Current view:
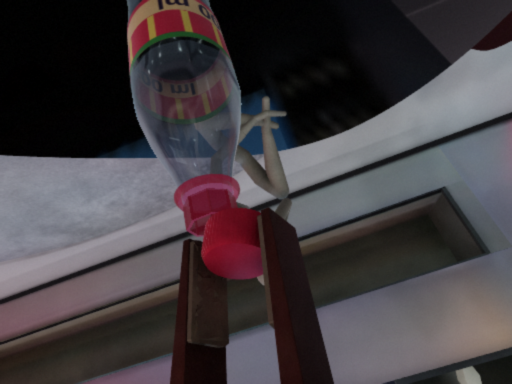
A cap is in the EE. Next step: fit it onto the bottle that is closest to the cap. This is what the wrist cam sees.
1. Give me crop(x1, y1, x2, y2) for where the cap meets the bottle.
crop(160, 130, 320, 290)
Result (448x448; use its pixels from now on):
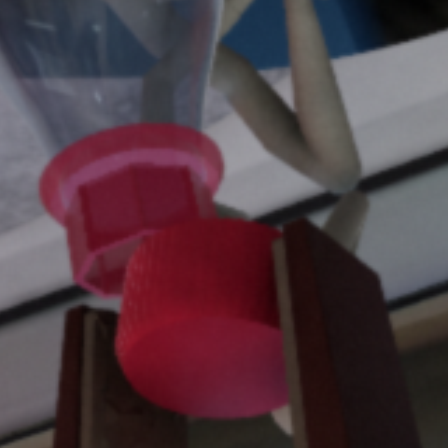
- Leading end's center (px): x=224, y=281
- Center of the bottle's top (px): x=151, y=265
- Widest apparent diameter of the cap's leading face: 195 px
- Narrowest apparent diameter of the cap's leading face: 118 px
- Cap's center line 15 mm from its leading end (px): x=219, y=365
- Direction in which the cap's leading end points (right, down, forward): [0.00, -0.71, 0.70]
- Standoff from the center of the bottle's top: 7.6 mm
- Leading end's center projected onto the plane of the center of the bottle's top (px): x=213, y=239
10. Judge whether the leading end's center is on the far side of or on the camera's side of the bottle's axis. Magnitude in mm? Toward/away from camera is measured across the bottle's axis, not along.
Camera's side, 4.3 mm
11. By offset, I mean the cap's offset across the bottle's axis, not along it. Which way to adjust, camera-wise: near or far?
Far.
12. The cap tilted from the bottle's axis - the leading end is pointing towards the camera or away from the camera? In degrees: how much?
Away, 14.5°
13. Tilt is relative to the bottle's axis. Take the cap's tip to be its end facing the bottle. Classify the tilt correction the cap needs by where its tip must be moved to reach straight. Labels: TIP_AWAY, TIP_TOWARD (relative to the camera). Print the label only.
TIP_TOWARD
